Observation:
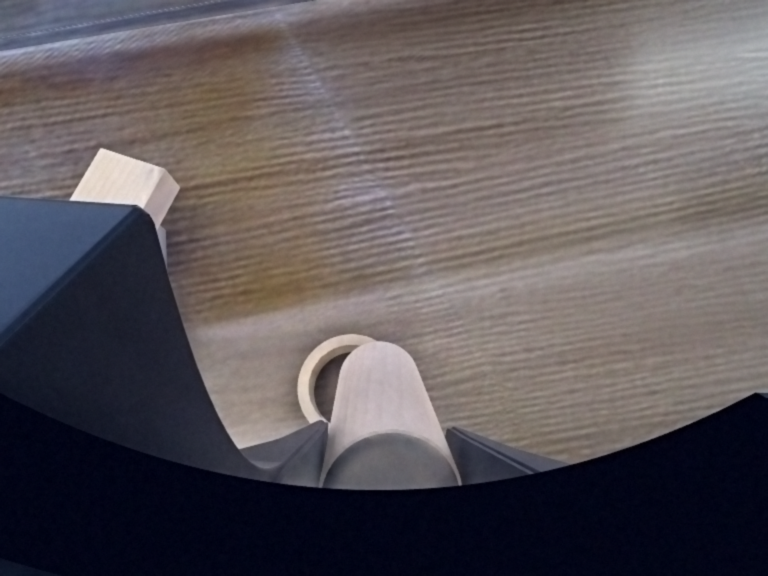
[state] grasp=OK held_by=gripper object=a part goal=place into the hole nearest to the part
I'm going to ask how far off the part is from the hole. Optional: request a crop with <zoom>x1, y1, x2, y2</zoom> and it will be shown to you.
<zoom>190, 200, 550, 560</zoom>
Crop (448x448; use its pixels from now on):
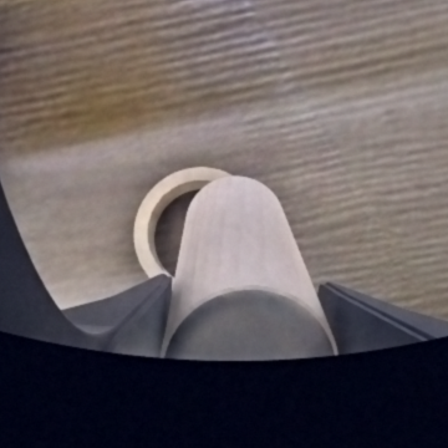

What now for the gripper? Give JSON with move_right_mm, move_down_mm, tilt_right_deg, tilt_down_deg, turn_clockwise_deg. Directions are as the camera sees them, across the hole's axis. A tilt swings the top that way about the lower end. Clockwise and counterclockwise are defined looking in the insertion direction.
{"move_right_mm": -11.6, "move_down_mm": 0.6, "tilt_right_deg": -3, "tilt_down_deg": -23, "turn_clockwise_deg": 0}

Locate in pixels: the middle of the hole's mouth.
x=199, y=230

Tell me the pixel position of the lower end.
x=235, y=225

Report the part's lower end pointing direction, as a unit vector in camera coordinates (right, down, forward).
[-0.03, -0.10, 0.99]

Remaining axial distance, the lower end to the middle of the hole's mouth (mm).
Unclear from nearly end-on: roughly 0 to 22 mm. A side view would help.

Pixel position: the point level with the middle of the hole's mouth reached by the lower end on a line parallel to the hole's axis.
x=235, y=228

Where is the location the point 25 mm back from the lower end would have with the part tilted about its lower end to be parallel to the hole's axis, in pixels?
x=233, y=211

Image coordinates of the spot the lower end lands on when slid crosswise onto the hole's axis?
x=197, y=227
